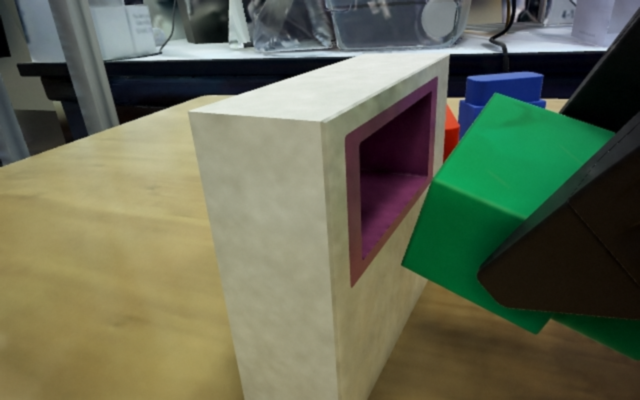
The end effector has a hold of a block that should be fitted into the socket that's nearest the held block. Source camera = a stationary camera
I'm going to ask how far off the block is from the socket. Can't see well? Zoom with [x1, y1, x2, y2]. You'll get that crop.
[270, 0, 590, 320]
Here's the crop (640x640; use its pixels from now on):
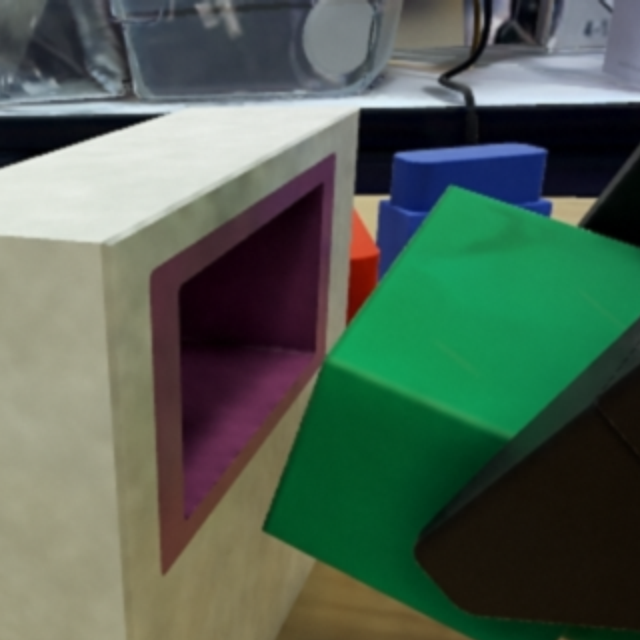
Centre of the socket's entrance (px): (263, 329)
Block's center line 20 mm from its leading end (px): (493, 396)
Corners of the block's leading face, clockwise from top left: (451, 182), (388, 333), (259, 533), (324, 357)
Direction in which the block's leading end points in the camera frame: [-0.84, -0.42, 0.34]
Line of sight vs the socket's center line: 73°

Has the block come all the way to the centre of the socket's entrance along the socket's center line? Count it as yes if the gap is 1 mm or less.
No
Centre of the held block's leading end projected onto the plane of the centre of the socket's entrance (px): (263, 330)

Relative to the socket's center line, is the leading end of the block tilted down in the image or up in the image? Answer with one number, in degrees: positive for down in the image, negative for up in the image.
-16

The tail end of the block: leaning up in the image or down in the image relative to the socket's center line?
Down

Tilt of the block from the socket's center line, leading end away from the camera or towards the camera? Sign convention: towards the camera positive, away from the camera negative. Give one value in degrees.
5

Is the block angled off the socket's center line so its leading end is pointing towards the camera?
Yes

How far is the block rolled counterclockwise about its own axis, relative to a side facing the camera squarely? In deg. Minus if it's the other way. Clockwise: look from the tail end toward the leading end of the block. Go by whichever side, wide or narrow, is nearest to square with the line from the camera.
32

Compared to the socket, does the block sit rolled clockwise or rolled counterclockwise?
Counterclockwise
